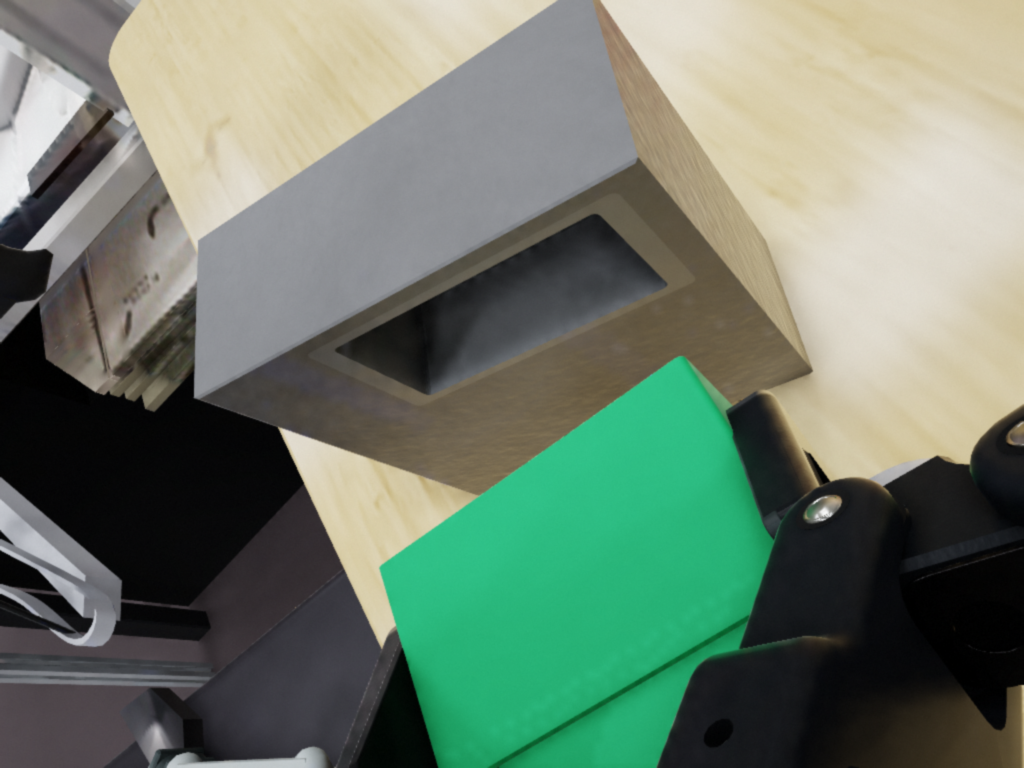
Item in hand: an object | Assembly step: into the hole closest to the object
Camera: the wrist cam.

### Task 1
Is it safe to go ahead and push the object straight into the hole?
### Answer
Not yet. Swing the object's rear end 13° to the left and 9° away from the viewer, pivoting on its leading end. Shift the object 6.4 mm to the left and 10.6 mm away from the viewer. Then guide it straight in.
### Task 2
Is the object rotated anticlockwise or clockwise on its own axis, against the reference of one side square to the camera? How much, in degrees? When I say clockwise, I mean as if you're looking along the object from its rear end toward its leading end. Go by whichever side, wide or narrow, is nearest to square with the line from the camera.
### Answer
19° anticlockwise
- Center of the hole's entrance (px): [499, 318]
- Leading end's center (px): [565, 491]
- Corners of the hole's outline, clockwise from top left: [332, 350], [596, 211], [669, 285], [428, 396]
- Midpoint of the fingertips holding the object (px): [602, 550]
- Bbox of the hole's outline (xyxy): [332, 211, 669, 396]
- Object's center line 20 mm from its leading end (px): [613, 592]
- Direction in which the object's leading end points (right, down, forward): [-0.35, -0.74, 0.57]
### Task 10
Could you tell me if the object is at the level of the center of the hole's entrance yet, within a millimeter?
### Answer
No
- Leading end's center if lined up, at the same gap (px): [533, 515]
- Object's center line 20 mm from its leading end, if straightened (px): [587, 605]
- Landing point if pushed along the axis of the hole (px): [525, 285]
